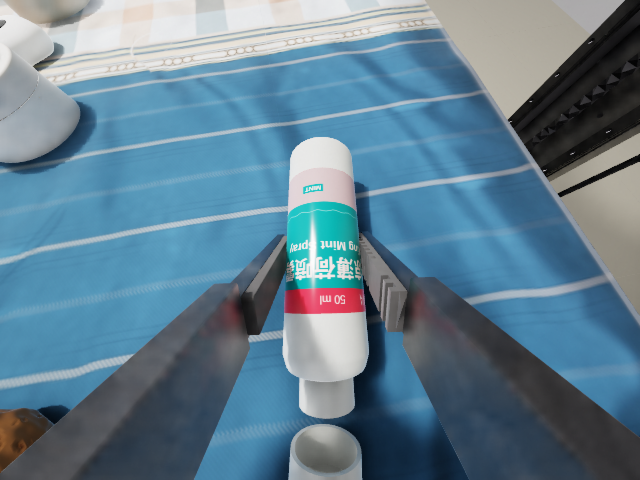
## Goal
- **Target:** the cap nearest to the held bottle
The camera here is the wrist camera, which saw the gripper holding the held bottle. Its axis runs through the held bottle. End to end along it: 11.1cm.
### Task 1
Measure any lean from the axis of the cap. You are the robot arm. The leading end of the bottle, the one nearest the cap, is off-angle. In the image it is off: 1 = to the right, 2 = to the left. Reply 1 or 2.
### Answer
1
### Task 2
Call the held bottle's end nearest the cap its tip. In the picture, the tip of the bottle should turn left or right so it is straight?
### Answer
left
